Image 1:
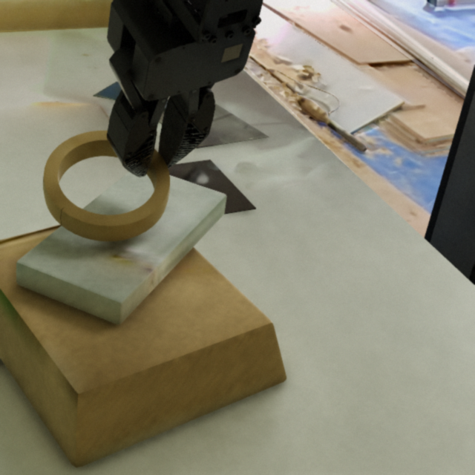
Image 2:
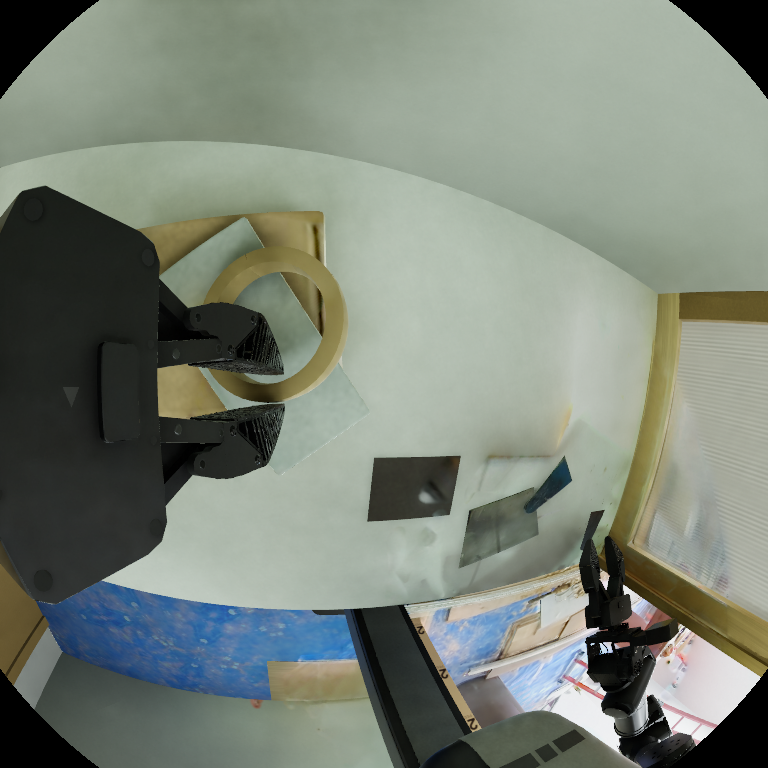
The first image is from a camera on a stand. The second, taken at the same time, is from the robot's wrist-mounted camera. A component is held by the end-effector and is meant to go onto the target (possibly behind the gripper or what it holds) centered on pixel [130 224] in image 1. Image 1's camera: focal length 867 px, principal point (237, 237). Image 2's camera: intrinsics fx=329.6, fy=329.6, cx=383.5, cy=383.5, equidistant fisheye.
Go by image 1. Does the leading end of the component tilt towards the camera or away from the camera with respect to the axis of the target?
Away
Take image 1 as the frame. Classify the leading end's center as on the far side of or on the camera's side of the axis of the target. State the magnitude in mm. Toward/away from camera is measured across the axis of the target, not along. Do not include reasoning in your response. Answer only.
8.5 mm to the far side
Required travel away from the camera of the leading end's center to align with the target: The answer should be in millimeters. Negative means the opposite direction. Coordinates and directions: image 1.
-8.5
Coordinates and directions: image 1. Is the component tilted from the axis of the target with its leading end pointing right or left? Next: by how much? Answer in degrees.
0.9° left
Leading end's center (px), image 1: (106, 192)
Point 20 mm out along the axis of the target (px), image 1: (131, 203)
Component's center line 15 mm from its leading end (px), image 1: (107, 180)
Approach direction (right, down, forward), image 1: [-0.12, 0.83, 0.55]
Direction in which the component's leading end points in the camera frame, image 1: [-0.16, 0.60, 0.79]
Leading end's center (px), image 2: (276, 326)
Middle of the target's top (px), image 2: (255, 347)
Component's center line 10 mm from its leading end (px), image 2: (270, 323)
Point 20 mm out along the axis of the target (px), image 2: (251, 348)
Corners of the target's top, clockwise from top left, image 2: (148, 283), (244, 215), (371, 412), (279, 477)
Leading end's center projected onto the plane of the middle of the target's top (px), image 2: (278, 327)
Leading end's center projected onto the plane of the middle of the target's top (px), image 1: (105, 217)
